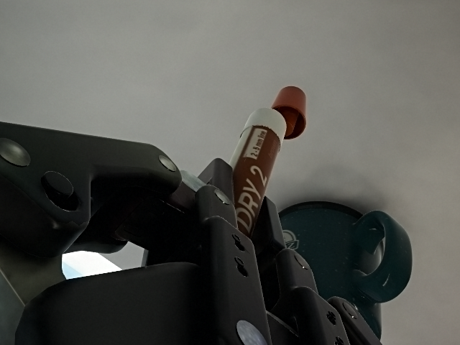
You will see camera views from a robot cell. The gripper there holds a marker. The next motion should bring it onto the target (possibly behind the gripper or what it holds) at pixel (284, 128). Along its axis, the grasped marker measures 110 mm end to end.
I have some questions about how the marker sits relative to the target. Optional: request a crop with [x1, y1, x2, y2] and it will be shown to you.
[220, 100, 320, 200]
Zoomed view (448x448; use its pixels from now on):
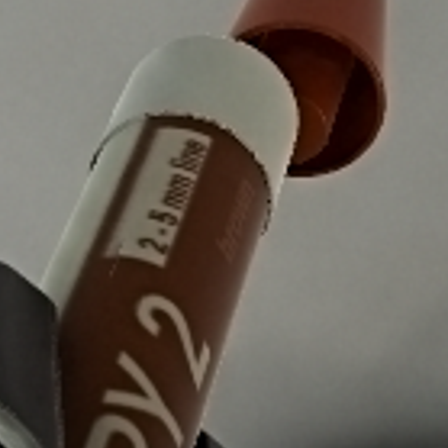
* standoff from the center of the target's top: 4.1 mm
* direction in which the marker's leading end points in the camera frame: [0.24, -0.56, 0.79]
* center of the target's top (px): [287, 130]
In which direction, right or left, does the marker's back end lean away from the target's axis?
left
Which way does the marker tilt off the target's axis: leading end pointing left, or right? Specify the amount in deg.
1.8 deg right
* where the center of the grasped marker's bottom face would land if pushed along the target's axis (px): [218, 89]
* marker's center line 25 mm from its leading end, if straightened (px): [168, 252]
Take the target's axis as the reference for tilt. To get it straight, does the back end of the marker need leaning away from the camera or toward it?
Away from the camera
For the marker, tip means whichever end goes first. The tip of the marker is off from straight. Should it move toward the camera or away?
toward
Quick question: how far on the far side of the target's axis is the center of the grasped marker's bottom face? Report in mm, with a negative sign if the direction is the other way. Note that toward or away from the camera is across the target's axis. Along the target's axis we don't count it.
-2.6
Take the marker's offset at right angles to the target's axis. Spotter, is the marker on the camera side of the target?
Yes
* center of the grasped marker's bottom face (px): [212, 110]
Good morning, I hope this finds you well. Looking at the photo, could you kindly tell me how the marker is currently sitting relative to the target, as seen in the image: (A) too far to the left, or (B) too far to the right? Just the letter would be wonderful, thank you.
A
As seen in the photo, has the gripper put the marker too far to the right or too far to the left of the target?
It has put it too far to the left.
